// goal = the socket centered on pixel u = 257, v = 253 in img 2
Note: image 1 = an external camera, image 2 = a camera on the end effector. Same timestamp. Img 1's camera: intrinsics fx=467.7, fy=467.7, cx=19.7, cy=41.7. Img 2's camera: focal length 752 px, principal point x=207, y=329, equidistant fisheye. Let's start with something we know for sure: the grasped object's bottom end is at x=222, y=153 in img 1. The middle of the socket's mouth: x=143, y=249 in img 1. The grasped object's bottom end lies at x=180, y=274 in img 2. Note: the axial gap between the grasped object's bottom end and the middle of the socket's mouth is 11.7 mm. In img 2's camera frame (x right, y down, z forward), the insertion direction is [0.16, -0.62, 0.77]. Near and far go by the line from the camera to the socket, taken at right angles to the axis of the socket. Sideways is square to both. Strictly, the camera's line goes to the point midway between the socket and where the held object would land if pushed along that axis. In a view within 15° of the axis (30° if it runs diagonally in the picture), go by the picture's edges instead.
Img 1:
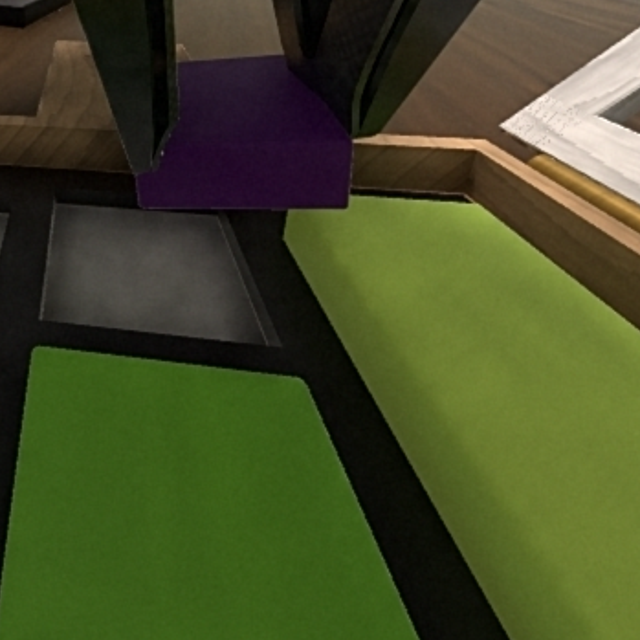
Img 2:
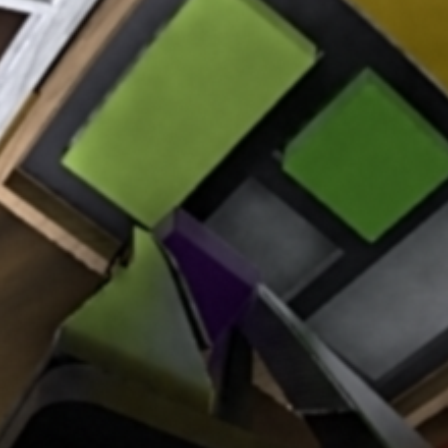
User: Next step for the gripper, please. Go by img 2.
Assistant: Swing the grasped object's tail end 11° to the left, pivoting on its leading end. Turn it 5° anticlockwise, as seen from its tail end. Move the grasped object 16.5 mm to the right and 3.7 mm nearer to the camera. Then guide it straight in.
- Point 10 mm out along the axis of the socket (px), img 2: x=253, y=276
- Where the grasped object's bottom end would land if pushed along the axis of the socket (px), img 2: x=189, y=248
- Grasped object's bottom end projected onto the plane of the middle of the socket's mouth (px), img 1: x=214, y=212
